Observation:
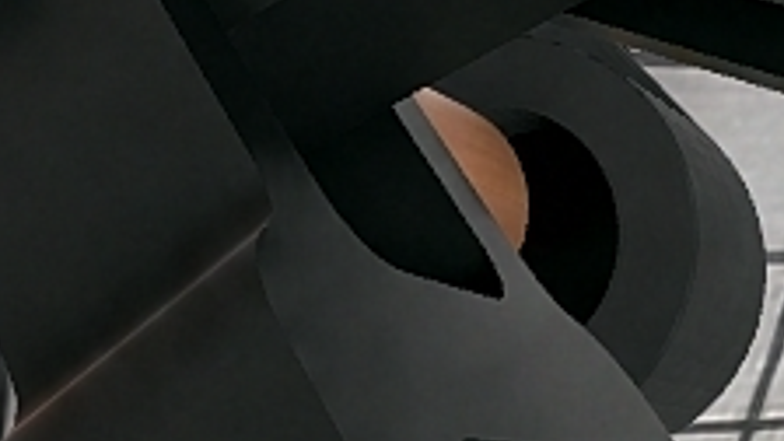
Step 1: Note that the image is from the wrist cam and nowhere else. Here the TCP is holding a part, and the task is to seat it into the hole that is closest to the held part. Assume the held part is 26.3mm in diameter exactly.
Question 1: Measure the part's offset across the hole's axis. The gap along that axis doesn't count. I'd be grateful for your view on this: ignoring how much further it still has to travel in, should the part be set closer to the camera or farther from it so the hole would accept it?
closer
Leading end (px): (429, 212)
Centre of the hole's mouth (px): (489, 236)
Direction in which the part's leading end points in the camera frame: [0.52, 0.24, 0.82]
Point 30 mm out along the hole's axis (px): (376, 195)
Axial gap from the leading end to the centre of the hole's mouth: 1 mm
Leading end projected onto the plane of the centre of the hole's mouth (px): (431, 213)
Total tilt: 0 deg
